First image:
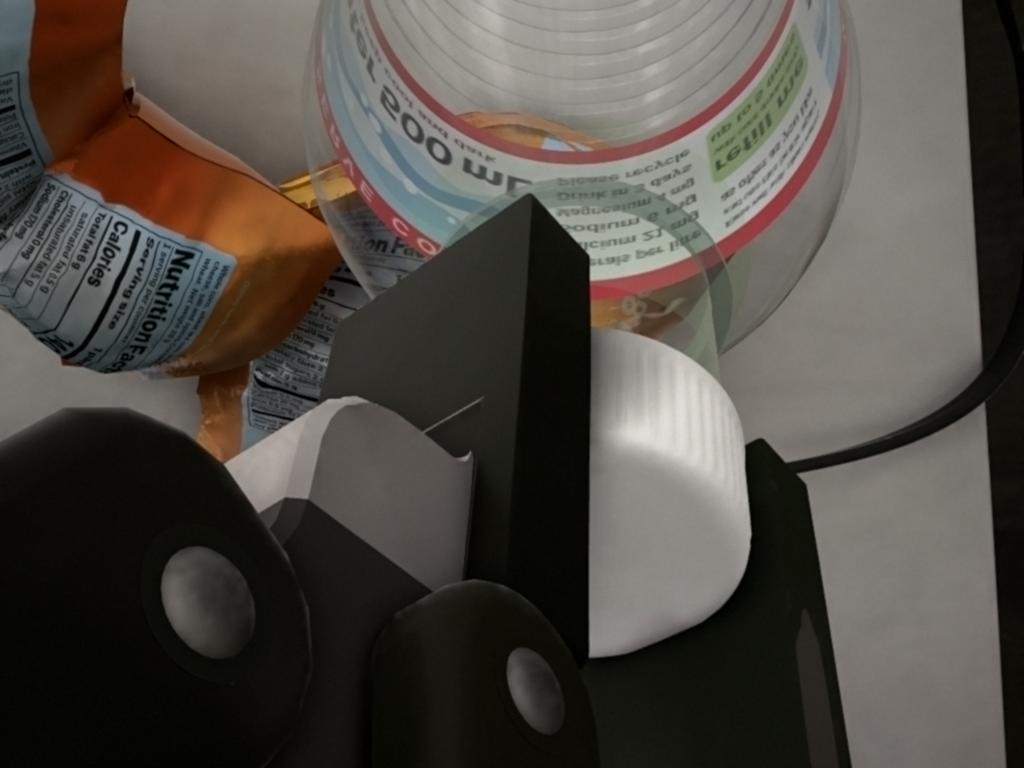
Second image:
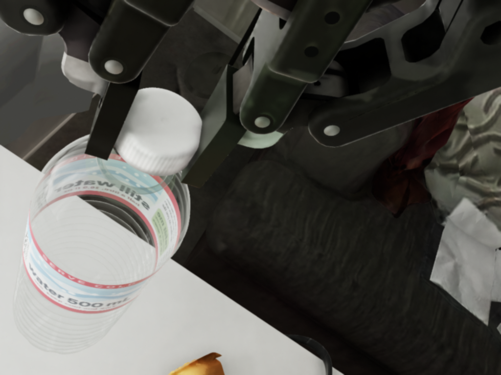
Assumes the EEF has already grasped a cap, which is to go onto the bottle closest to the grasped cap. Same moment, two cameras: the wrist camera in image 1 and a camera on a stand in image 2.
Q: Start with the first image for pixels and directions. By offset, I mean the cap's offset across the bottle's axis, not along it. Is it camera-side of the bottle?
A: No.
